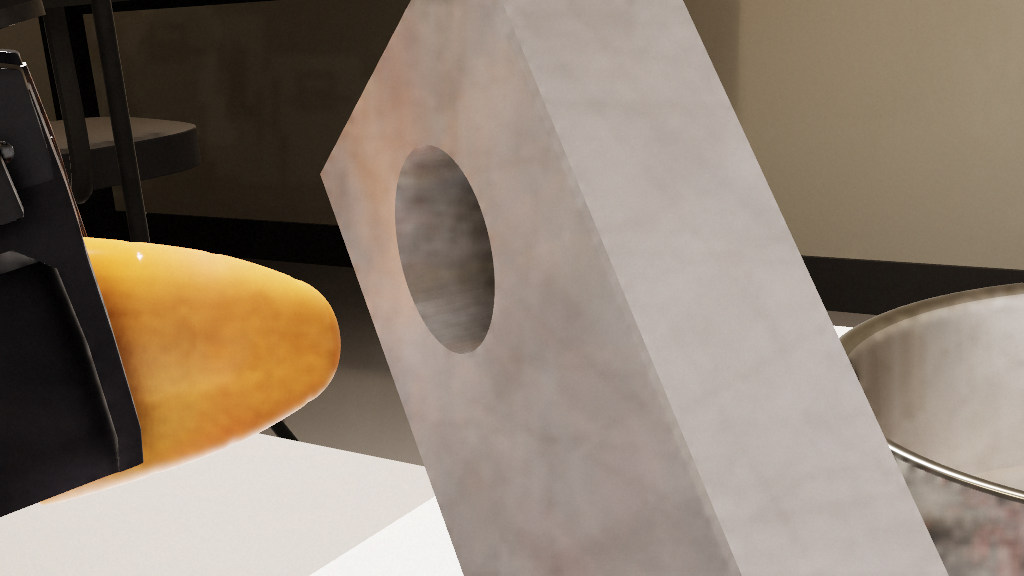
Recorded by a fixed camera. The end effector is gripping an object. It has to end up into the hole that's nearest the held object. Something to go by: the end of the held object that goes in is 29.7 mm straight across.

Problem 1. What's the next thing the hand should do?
Swing the object's back end 6.9 deg toward the bottom of the picture and 8.6 deg toward the viewer, pivoting on its leading end. Move the object 9.0 mm toward the top of the picture and 9.6 mm toward the viewer. Then slide it straight in.
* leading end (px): [338, 336]
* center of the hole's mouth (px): [441, 250]
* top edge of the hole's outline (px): [418, 146]
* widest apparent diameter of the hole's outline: 213 px
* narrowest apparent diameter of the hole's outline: 91 px
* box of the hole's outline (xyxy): [395, 144, 494, 353]
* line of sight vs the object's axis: 78.6 deg
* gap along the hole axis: 14.9 mm
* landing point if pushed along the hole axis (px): [428, 315]
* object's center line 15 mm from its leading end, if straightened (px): [240, 359]
